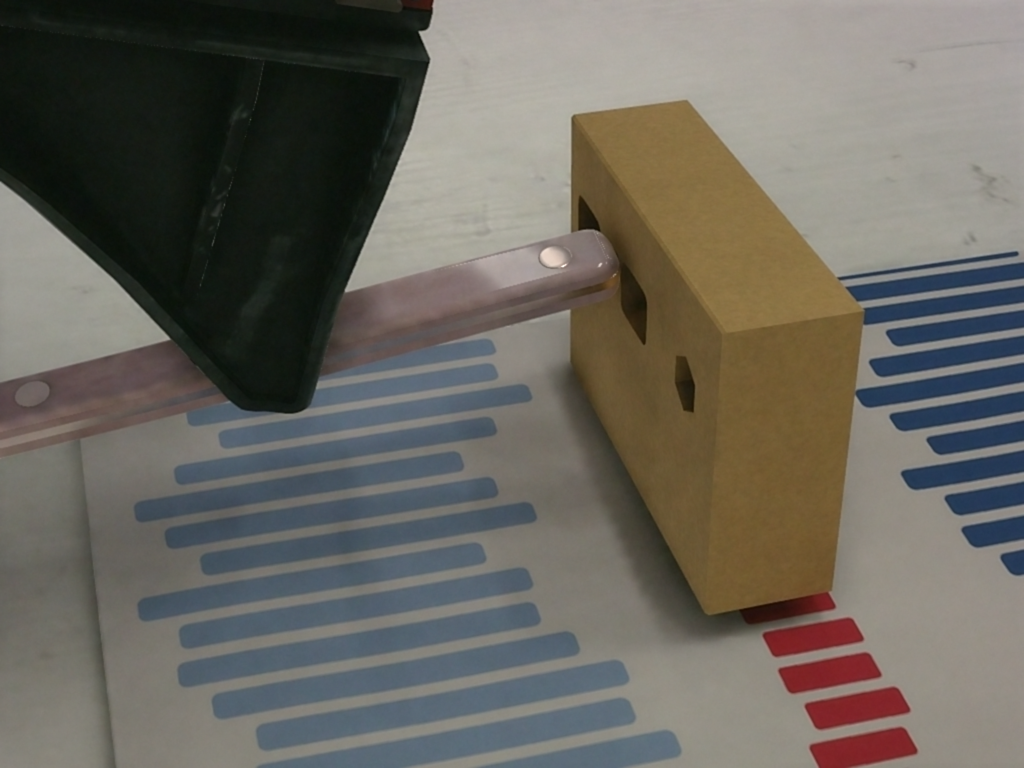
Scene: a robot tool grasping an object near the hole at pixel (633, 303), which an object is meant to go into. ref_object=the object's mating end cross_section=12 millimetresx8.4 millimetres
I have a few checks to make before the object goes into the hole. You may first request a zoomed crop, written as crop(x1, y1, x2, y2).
crop(330, 80, 660, 410)
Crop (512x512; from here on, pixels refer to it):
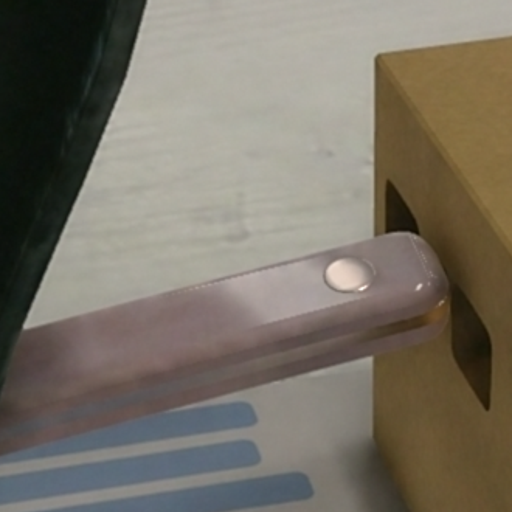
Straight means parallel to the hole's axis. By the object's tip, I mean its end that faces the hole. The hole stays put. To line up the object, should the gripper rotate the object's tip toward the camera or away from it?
Rotate the tip 6° away from the camera.
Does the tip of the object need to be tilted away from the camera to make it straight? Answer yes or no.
yes
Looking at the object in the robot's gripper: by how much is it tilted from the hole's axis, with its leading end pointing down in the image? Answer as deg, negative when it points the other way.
-6
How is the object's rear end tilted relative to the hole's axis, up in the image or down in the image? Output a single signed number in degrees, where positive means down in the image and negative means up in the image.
+6
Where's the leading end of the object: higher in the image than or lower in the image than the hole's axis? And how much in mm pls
higher, 8.1 mm
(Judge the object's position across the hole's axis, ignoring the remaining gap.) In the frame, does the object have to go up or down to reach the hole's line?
It has to go down in the frame.
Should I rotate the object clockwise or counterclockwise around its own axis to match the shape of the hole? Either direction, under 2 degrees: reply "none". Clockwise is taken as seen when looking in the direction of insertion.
counterclockwise
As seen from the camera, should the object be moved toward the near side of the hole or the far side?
near
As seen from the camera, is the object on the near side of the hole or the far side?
far
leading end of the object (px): (446, 277)
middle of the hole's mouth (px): (471, 346)
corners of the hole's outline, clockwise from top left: (452, 274), (492, 337), (490, 418), (450, 354)
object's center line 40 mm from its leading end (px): (105, 367)
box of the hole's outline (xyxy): [450, 274, 492, 418]
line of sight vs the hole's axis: 74 degrees
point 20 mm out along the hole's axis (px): (298, 372)
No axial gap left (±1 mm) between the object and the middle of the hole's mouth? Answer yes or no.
yes
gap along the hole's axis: 0.3 mm
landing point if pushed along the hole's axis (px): (448, 276)
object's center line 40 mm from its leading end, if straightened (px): (100, 328)
